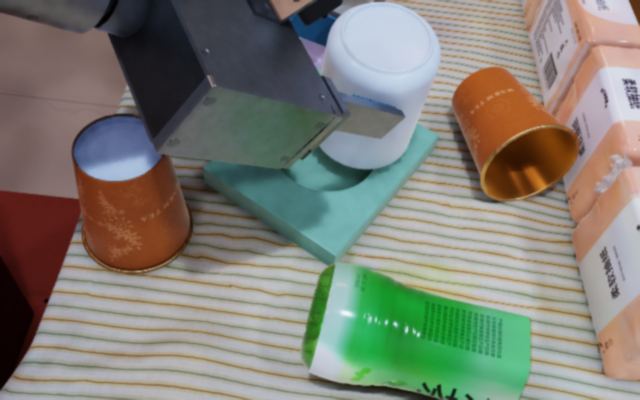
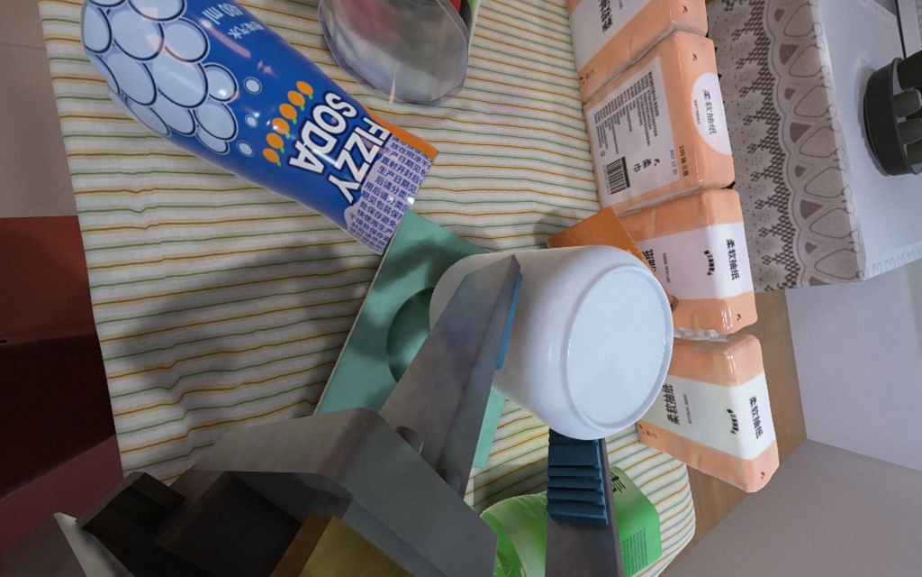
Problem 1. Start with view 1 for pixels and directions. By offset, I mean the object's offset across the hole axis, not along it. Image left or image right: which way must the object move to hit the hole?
Image left
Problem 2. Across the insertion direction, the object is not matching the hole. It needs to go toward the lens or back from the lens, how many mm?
Toward the lens, 19 mm.
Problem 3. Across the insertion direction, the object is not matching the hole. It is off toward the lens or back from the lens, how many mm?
Back from the lens, 19 mm.
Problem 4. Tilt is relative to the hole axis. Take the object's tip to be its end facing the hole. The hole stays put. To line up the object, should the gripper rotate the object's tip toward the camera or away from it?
Rotate the tip 6.8° toward the camera.
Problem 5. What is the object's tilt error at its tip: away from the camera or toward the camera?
The tip is off by 6.8° away from the camera.
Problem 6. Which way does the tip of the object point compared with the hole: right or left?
Left
